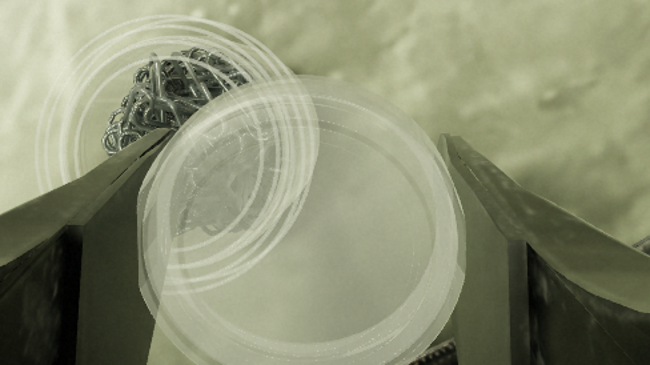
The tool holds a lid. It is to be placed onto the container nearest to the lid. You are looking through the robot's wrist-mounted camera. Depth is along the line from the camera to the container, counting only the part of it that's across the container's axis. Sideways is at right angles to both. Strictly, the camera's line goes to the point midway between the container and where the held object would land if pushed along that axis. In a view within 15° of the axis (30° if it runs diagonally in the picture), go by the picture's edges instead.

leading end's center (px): (301, 224)
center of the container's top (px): (166, 154)
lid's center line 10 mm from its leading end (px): (298, 249)
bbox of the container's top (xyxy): [57, 39, 279, 269]
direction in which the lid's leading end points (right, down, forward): [0.04, -0.22, 0.97]
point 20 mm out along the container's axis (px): (128, 165)
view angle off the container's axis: 20°
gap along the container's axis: 10 mm
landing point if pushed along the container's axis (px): (308, 214)
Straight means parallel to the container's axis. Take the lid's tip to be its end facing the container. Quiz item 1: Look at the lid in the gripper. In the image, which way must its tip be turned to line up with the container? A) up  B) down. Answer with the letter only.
B
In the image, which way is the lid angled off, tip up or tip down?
Tip up
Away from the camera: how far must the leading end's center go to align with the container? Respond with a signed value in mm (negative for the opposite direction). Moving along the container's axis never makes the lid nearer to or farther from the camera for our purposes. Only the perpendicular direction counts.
20
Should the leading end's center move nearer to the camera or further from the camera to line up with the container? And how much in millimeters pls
further, 20 mm
